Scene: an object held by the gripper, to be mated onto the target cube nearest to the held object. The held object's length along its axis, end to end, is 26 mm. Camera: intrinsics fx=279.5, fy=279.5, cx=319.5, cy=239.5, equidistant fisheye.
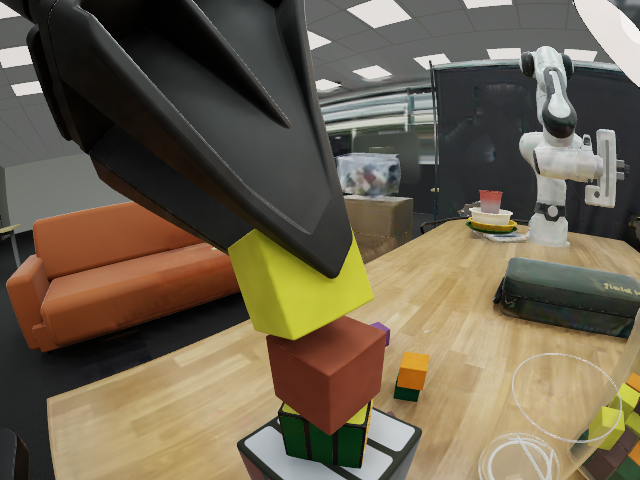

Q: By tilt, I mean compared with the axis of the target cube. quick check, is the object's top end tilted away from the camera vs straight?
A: yes
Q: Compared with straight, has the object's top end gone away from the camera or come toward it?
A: Away
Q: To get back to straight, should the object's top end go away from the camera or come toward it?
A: Toward
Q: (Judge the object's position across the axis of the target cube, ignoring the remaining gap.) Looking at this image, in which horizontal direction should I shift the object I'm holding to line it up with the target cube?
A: To the right.
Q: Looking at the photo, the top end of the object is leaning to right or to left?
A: left
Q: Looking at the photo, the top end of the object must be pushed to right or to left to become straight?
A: right
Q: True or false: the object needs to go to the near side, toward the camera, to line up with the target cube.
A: False
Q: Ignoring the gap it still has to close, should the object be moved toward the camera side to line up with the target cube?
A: No
